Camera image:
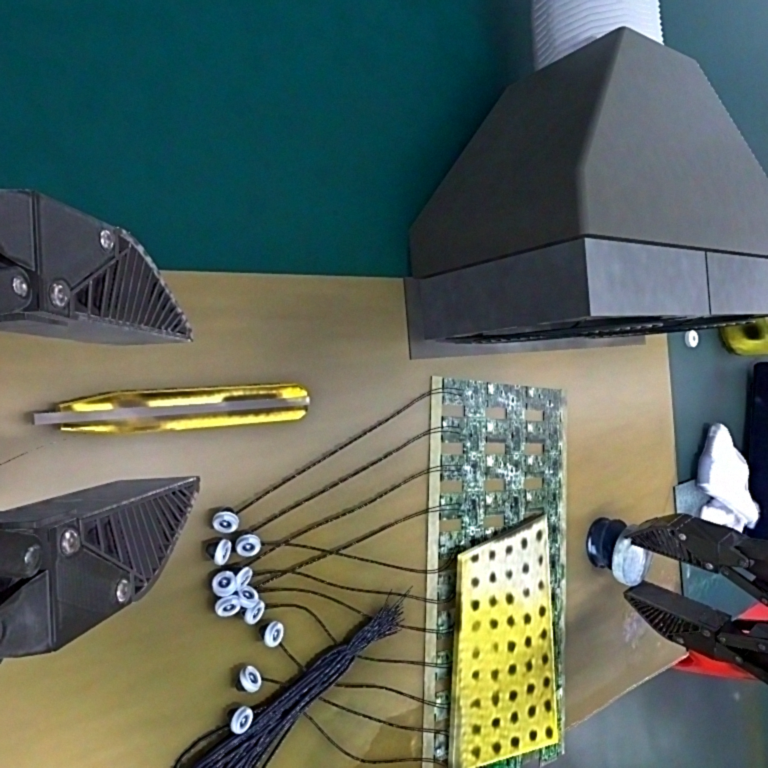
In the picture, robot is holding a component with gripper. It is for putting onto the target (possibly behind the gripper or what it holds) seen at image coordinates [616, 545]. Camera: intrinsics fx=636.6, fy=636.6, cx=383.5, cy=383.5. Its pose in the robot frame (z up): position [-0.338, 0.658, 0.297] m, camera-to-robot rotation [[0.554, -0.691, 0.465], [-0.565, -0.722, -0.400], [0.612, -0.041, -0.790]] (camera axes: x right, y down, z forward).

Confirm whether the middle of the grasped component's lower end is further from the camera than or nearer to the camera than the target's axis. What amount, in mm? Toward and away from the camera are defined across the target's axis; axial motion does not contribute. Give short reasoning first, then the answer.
Leading end at (628, 553), target at (616, 545)
Gap along the axis ≈ 9.1 mm
Pushed straight on, it lands at (617, 551)
Its miss has a component of 1.6 px further from the camera
Scale that way ≈ 0.71 px/mm
Offset = 1.6 / 0.71 = 2.3 mm
Final answer: 2.3 mm further

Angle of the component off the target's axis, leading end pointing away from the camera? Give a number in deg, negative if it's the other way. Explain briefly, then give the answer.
If it were straight, the component would be seen about 59° from end-on
It's seen about 64° from end-on
Its back end leans 64 - 59 = 5° further from the camera, so its leading end points nearer to the camera
Final answer: -5

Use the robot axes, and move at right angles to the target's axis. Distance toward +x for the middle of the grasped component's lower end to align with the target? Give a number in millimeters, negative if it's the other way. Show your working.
Move toward the bottom of the picture ≈ -4.5 mm, along [-0.85, -0.53, 0.00]
Move further from the camera ≈ -2.2 mm, along [0.53, -0.85, 0.00]
x: -4.5 × -0.85 + -2.2 × 0.53 = 2.7 mm
Final answer: 2.7

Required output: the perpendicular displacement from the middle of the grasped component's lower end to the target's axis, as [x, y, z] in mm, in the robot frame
[2.6, 4.2, 0.0]

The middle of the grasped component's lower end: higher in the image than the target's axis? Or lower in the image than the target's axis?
Lower

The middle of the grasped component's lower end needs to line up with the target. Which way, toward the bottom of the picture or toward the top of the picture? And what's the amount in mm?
4.5 mm up

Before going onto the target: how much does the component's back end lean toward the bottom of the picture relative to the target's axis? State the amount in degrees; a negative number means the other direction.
8

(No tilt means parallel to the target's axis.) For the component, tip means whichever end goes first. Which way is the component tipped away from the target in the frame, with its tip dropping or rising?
rising

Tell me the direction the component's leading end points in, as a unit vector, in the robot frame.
[0.09, 0.14, -0.99]

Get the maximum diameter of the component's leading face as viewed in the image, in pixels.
60

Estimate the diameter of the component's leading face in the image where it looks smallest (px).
29

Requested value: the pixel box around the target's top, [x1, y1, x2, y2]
[602, 519, 631, 571]

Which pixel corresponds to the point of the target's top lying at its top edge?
(619, 519)

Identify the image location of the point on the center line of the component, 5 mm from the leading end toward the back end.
(634, 555)

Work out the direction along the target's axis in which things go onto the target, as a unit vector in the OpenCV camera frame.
[-0.61, 0.04, 0.79]

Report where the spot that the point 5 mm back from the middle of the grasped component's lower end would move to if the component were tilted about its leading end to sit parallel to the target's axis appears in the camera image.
(634, 554)
